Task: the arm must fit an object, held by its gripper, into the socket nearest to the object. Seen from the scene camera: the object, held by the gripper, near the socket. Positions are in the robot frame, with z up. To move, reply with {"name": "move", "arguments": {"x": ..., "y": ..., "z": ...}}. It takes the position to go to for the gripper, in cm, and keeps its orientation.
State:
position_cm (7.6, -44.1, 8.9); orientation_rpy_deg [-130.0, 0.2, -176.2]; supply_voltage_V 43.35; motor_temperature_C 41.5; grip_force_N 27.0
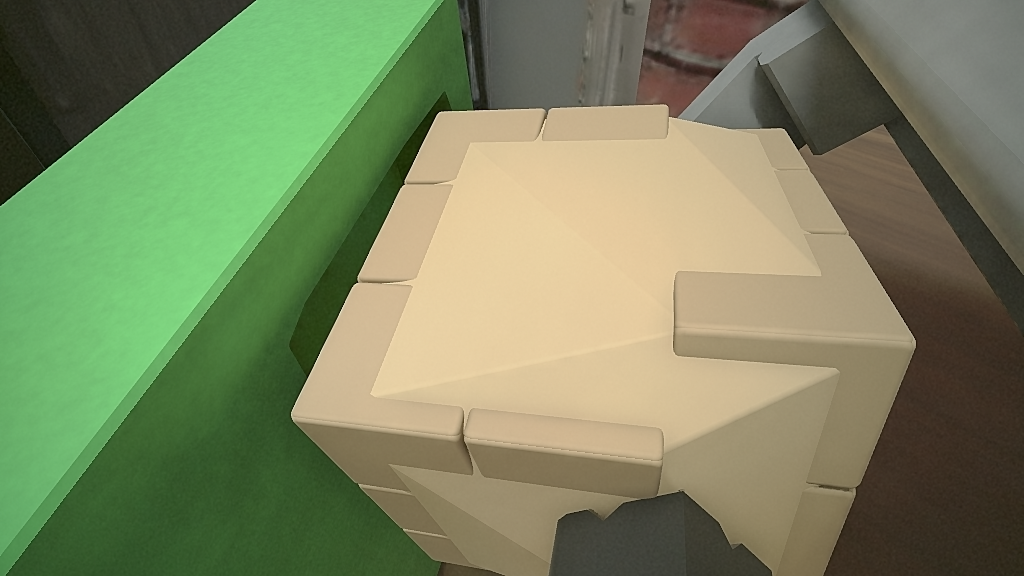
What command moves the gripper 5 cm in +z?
{"name": "move", "arguments": {"x": 7.6, "y": -44.1, "z": 13.9}}
